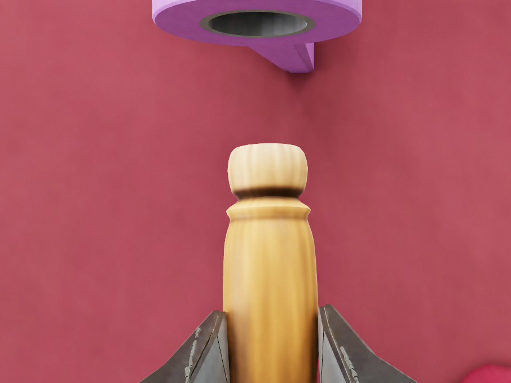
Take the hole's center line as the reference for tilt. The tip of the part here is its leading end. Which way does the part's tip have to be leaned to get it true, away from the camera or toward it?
Toward
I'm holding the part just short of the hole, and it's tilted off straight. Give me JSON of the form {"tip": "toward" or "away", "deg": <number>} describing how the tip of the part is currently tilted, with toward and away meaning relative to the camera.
{"tip": "away", "deg": 7}
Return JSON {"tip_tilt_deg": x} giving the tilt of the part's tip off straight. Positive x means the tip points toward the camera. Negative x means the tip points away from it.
{"tip_tilt_deg": -7}
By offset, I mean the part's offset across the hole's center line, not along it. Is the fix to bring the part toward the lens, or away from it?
Away from the lens, 8.2 mm.
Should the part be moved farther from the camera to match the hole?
Yes
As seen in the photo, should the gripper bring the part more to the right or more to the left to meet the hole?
It should bring it more to the left.
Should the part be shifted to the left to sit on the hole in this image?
Yes
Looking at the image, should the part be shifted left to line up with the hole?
Yes
